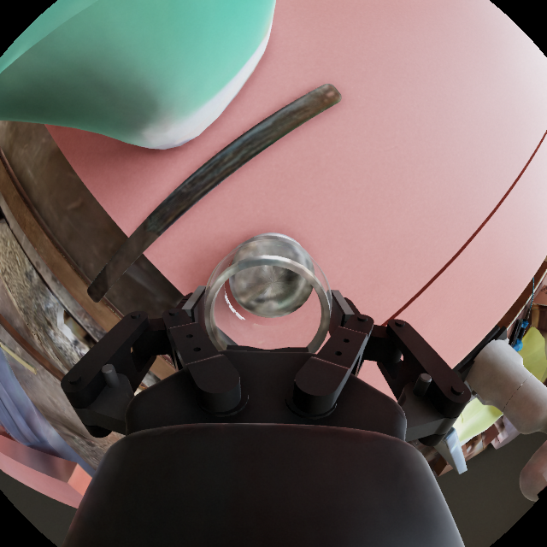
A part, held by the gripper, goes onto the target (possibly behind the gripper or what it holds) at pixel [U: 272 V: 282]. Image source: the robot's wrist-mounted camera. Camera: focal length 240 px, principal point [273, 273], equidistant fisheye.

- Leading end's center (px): [269, 285]
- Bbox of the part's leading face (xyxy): [222, 238, 316, 327]
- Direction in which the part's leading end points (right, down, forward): [0.00, -0.25, 0.97]
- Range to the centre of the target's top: 18.7 cm
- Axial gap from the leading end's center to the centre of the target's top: 6.5 mm
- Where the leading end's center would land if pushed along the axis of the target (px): [268, 282]
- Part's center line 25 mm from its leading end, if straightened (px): [271, 299]
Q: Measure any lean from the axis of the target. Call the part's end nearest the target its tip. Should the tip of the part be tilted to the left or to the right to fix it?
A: The tip should be tilted to the left.
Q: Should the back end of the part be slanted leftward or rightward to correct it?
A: It should be slanted rightward.
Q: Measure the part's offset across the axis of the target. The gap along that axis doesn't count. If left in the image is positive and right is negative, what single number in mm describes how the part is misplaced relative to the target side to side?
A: +2.9 mm
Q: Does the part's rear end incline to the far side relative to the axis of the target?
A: No
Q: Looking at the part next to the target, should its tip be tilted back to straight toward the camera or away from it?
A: Its tip should be tilted back toward the camera.
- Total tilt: 6°
